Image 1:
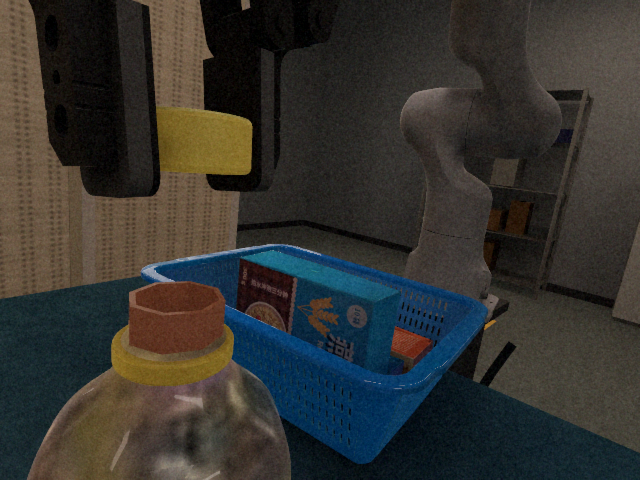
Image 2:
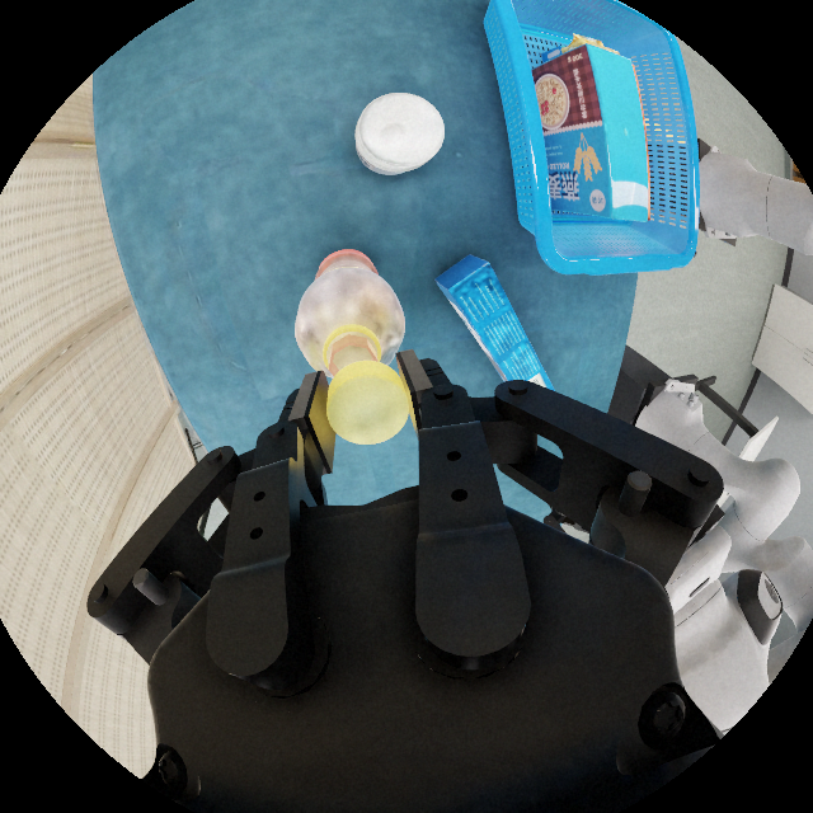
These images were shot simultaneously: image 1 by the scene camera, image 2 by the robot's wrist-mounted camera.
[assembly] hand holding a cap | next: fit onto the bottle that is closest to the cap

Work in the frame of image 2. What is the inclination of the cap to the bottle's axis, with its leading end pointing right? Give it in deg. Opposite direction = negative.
1
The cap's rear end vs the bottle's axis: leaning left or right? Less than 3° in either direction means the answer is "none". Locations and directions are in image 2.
none
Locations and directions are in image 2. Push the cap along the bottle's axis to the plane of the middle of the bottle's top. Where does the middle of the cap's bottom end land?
[360, 357]
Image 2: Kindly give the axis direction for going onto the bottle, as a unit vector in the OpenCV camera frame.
[-0.19, -0.57, 0.80]
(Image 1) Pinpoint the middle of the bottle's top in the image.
[177, 296]
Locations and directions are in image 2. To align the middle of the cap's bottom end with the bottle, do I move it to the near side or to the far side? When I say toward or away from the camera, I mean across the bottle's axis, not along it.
Far side
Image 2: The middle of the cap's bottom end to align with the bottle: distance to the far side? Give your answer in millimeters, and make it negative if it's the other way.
3.4
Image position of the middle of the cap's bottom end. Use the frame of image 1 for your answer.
[192, 171]
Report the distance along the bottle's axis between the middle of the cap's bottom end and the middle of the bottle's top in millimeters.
31.8 mm
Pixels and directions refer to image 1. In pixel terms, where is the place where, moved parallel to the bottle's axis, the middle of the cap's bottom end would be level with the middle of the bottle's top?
[186, 289]
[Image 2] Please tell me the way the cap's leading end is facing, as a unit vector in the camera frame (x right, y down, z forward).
[-0.17, -0.52, 0.84]
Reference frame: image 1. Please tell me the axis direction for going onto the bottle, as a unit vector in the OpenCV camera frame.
[-0.12, 0.97, 0.21]
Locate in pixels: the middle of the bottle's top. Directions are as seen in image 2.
[353, 365]
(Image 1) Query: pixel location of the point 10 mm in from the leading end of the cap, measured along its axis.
[192, 130]
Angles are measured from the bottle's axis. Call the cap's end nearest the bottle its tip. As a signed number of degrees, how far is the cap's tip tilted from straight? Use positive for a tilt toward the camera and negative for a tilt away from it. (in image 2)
-3°
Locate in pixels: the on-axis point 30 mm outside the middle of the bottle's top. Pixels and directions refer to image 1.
[182, 179]
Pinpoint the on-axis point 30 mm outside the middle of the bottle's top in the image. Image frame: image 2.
[356, 400]
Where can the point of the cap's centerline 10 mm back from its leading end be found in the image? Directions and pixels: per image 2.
[367, 407]
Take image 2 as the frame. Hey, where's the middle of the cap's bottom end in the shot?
[366, 394]
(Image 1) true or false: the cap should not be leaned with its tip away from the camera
false
